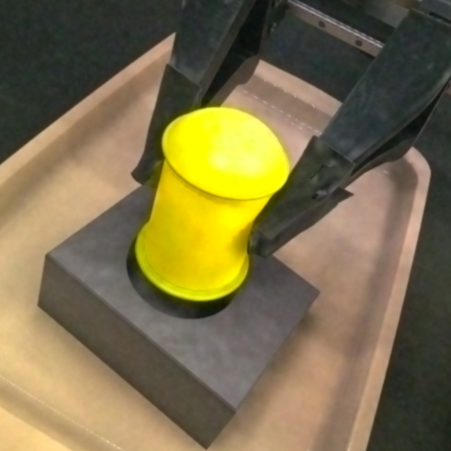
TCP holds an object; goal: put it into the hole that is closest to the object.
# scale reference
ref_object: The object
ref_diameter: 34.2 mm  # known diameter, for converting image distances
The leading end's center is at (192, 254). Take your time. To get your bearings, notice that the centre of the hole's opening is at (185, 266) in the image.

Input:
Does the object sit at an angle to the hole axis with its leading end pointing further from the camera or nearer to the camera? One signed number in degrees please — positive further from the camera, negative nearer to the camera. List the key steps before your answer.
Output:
If it were straight, the object would be seen about 39° from end-on
It's seen about 41° from end-on
Its top leans 41 - 39 = 2° further from the camera, so its leading end points nearer to the camera
Answer: -2

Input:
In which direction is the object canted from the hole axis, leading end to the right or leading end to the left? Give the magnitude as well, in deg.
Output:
Right, 4°

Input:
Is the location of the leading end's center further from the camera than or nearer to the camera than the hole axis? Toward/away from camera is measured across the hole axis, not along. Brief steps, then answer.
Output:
Leading end at (192, 254), hole at (185, 266)
Gap along the axis ≈ 4.5 mm
Pushed straight in, it lands at (189, 262)
Its miss has a component of 5.1 px further from the camera
Scale that way ≈ 2.68 px/mm
Offset = 5.1 / 2.68 = 1.9 mm
Answer: Further

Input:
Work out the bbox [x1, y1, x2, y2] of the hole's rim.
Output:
[126, 220, 240, 319]

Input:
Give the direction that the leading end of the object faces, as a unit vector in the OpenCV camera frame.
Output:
[-0.30, 0.72, 0.63]

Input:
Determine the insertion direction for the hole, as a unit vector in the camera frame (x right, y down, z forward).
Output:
[-0.35, 0.67, 0.66]
